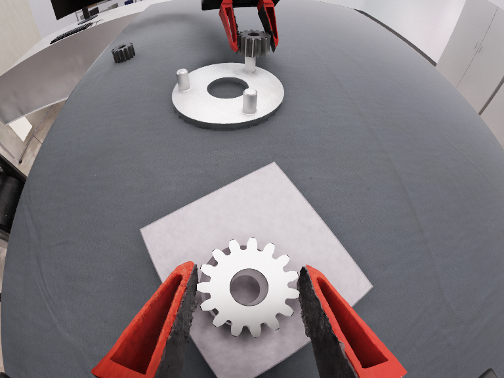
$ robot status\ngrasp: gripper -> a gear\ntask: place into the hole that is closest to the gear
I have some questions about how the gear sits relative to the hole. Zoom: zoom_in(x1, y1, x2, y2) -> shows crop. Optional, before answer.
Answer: zoom_in(170, 238, 310, 378)
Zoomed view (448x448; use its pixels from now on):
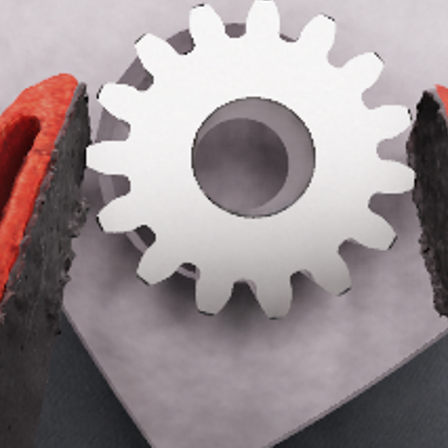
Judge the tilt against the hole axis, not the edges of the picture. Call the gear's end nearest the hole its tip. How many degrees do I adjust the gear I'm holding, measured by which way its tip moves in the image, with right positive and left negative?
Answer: 3°
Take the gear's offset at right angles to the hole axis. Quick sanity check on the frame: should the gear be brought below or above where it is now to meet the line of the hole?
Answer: Above
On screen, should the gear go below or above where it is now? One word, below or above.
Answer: above
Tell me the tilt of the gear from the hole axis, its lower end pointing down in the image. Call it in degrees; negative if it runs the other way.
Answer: -4
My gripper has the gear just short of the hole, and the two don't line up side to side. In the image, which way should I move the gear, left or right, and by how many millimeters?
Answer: Left, 2.0 mm
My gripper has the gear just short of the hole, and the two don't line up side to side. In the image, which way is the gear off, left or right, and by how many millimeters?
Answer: Right, 2.0 mm
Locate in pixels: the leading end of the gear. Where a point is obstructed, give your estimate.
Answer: (241,164)
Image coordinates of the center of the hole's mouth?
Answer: (229,150)
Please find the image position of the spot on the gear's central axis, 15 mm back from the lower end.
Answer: (247,160)
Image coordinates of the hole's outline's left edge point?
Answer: (94,144)
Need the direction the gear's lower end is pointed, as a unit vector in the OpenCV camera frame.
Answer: [-0.09, 0.46, 0.88]
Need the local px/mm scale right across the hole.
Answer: 6.0
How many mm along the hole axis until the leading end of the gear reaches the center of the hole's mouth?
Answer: Hard to tell when looking along the axis: roughly 0 to 14 mm. A side view would settle it.
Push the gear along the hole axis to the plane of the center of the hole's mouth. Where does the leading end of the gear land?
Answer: (240,167)
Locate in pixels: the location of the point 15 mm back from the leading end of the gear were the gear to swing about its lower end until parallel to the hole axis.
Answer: (243,153)
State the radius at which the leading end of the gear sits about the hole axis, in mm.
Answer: 3.5
